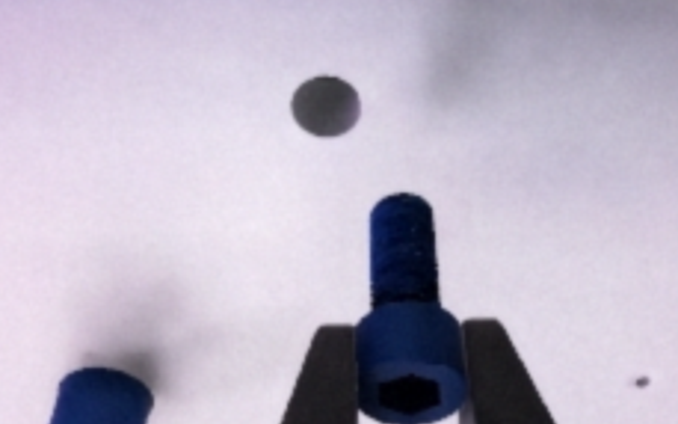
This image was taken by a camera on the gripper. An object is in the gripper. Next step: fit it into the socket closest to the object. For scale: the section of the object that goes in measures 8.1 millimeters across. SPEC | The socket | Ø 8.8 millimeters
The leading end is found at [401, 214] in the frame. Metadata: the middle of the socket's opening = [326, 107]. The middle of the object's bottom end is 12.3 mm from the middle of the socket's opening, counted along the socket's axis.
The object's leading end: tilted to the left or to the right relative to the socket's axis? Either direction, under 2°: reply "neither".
neither

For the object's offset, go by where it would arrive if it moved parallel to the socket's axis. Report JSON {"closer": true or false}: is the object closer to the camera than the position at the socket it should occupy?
{"closer": false}

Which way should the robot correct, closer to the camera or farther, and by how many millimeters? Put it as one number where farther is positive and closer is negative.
-7.8 mm

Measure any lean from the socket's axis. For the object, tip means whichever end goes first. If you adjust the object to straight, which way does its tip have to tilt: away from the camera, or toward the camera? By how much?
Away from the camera, 2.8 degrees

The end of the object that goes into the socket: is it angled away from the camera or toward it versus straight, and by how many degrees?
Toward the camera, 2.8°
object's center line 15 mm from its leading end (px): [405, 301]
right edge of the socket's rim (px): [361, 107]
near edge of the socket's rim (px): [325, 76]
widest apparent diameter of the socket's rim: 69 px
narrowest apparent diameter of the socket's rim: 59 px
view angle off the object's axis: 42.1°
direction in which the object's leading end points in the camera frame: [-0.01, -0.77, 0.64]
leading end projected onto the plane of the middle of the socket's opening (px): [397, 156]
